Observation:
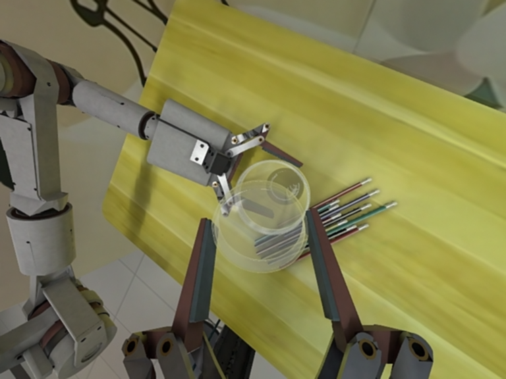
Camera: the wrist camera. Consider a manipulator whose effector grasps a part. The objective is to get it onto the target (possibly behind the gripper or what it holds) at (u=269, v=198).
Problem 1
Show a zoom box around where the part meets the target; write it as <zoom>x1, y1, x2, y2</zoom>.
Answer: <zoom>160, 130, 350, 320</zoom>
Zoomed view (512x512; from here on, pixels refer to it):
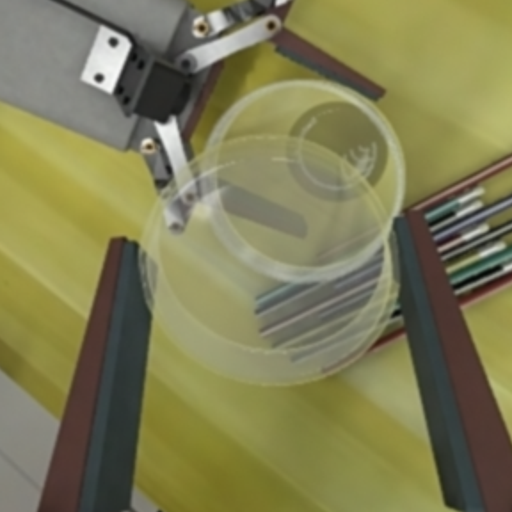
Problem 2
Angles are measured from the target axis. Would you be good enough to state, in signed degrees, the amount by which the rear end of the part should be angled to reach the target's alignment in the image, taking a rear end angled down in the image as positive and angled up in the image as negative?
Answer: -9°
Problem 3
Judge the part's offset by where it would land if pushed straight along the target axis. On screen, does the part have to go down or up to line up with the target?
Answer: Up
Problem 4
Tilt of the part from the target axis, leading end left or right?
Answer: Left
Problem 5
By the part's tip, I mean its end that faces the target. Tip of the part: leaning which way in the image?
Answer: Left
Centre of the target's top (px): [294, 183]
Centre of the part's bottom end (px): [268, 251]
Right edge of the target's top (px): [404, 187]
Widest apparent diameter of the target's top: 209 px
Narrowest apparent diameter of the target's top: 200 px
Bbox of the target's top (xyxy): [198, 78, 403, 283]
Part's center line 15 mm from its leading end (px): [265, 276]
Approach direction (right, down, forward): [0.27, -0.08, 0.96]
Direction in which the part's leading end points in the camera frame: [0.10, -0.23, 0.97]
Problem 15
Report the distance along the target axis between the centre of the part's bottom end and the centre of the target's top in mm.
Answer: Can't tell exactly when looking along the axis: about 0 to 14 mm. A look from the side would settle it.
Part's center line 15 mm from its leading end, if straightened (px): [255, 267]
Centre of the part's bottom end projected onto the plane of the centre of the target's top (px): [276, 241]
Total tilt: 13°
